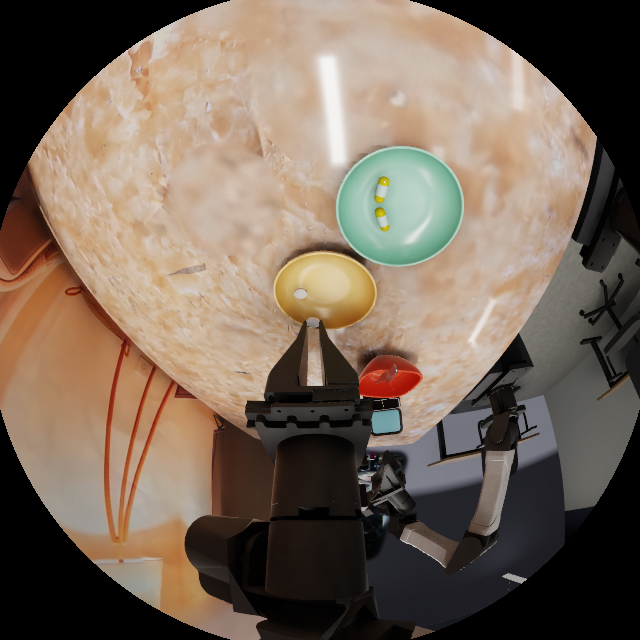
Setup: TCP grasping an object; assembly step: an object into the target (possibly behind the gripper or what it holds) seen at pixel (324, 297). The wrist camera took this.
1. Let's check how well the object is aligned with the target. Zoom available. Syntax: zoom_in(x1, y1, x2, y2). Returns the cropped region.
zoom_in(210, 190, 420, 400)
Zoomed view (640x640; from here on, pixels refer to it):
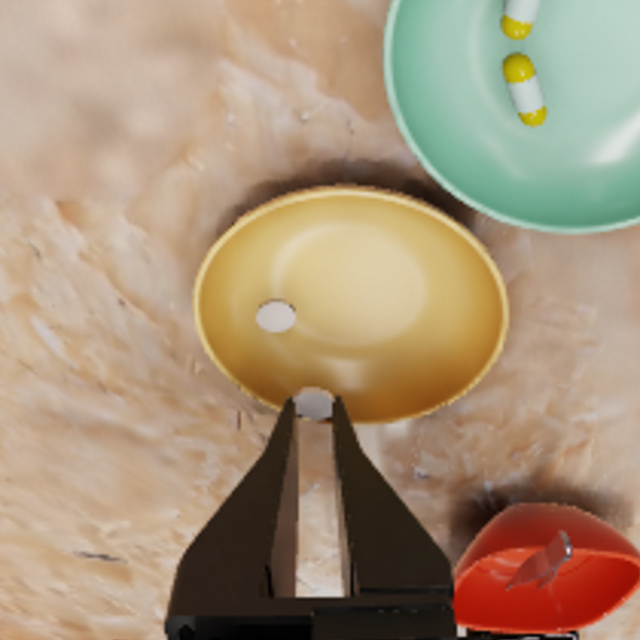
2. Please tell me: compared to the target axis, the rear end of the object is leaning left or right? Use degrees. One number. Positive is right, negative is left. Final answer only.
-1
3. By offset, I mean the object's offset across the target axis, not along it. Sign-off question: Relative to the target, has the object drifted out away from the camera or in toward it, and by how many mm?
Out away from the camera, 10.0 mm
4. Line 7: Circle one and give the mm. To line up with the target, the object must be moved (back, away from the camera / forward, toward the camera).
Forward, toward the camera, 10.0 mm
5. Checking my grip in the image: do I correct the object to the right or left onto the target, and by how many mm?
Right, 8.5 mm
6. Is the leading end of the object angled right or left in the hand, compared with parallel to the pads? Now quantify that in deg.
Hard to tell from this view: probably between 8 degrees left and 37 degrees right. A closer look or another angle would help.
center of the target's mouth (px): (349, 326)
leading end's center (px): (314, 397)
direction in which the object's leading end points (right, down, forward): [0.08, -0.77, 0.63]
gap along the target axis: 21.5 mm
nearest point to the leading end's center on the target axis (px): (345, 377)
